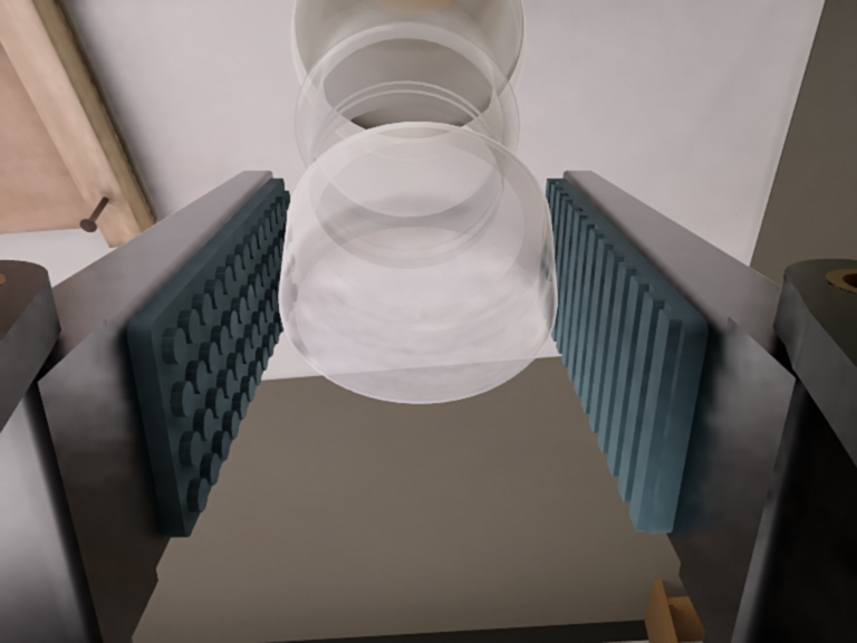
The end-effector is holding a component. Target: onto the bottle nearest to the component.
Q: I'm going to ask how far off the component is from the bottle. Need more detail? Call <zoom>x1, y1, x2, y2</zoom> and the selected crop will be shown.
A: <zoom>210, 10, 610, 410</zoom>
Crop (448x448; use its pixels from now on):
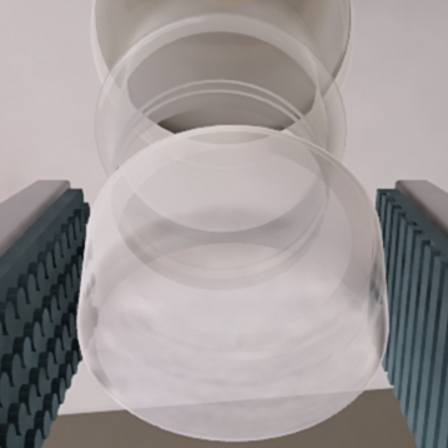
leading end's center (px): [234, 251]
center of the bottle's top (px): [219, 196]
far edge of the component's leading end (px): [232, 352]
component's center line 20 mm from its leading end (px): [233, 350]
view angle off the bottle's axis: 33.4°
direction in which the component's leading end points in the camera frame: [0.00, -0.72, 0.69]
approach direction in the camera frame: [-0.01, -0.70, 0.71]
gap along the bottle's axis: 9.6 mm
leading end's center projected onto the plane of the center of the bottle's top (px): [234, 213]
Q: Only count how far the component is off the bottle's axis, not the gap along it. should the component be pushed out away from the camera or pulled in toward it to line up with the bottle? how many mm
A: pulled in toward the camera, 3.0 mm
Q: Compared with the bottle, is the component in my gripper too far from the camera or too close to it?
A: It's too far from the camera.
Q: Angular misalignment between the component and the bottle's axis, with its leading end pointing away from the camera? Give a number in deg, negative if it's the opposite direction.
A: -1.4
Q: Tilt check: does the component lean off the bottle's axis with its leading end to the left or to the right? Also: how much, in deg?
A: right, 0.6°
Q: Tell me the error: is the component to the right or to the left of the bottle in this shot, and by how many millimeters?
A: To the right, 2.3 millimeters
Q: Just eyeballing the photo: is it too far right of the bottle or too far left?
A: It's too far right.
